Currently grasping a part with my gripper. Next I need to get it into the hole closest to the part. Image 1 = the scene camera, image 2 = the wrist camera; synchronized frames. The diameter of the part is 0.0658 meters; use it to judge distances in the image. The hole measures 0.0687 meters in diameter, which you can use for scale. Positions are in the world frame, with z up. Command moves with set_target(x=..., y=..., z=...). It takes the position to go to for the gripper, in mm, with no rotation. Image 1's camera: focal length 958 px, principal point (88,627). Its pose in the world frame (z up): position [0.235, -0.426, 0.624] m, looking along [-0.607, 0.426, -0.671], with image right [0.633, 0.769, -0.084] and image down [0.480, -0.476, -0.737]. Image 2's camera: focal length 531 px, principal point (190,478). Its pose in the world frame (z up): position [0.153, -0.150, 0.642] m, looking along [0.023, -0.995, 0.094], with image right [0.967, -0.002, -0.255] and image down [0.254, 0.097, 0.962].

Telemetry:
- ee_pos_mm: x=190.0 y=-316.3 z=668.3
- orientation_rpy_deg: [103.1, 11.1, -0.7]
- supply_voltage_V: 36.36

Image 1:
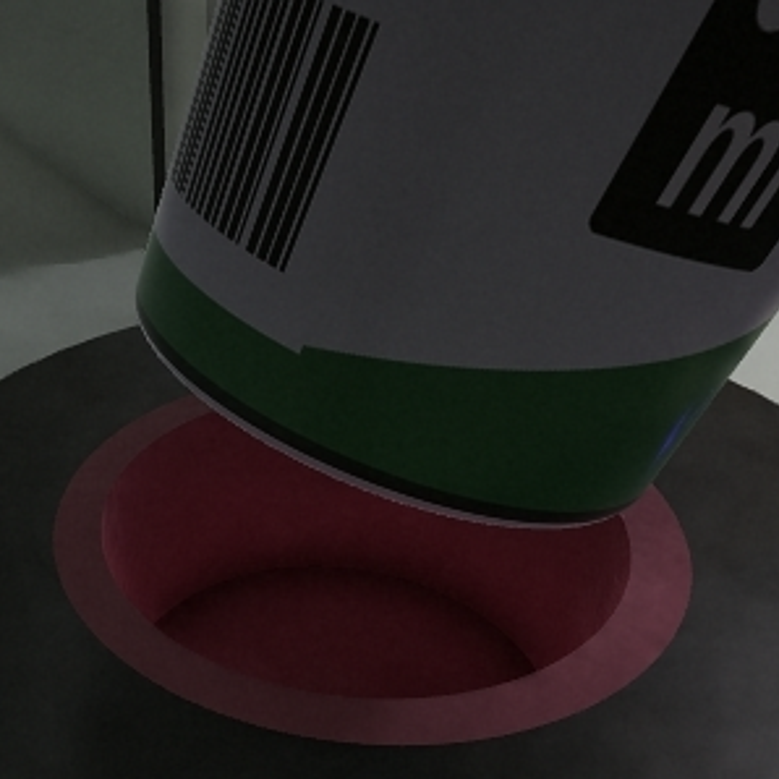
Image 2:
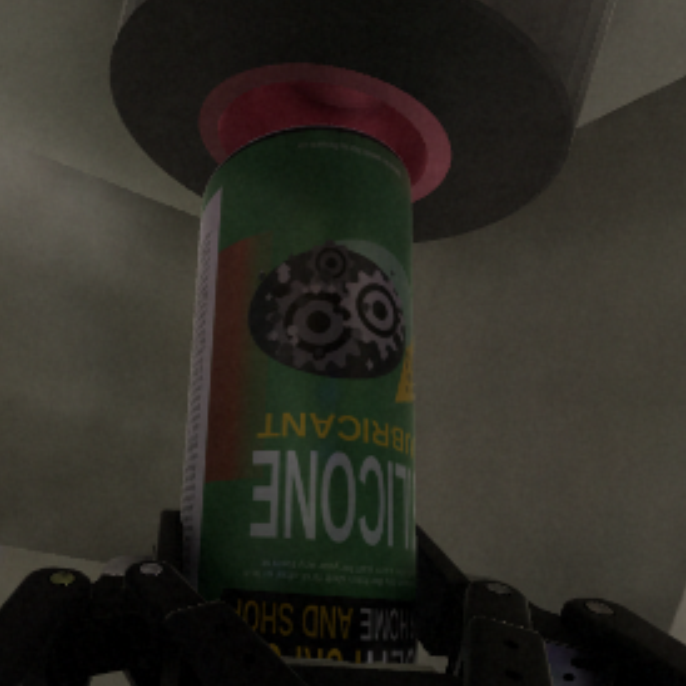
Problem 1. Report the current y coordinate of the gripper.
-316.3 mm
